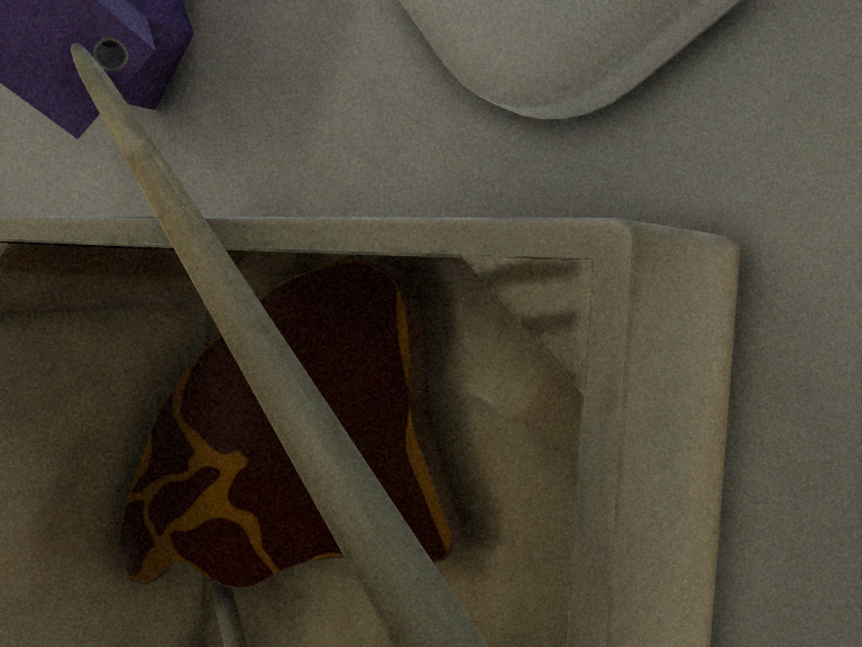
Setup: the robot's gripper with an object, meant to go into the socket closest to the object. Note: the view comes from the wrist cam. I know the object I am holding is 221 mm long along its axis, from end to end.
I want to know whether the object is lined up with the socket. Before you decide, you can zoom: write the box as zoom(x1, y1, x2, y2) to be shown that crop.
zoom(0, 0, 170, 170)
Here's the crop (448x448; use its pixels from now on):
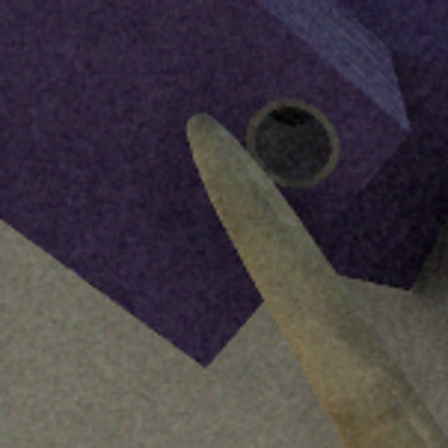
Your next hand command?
Swing the object's rear end 9.7 deg left and 5.5 deg up in the image, pivoting on its leading end. Shift the object 6.0 mm right and 1.9 mm down in the image. Then push it straight in.
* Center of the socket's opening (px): (293, 144)
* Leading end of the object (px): (201, 127)
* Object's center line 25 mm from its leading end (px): (269, 237)
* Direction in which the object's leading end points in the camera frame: [-0.49, -0.54, 0.68]
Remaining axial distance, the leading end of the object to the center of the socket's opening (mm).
Unclear from nearly end-on: probably 0 to 7 mm. A look from the side would help.
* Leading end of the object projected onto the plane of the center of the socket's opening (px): (202, 124)
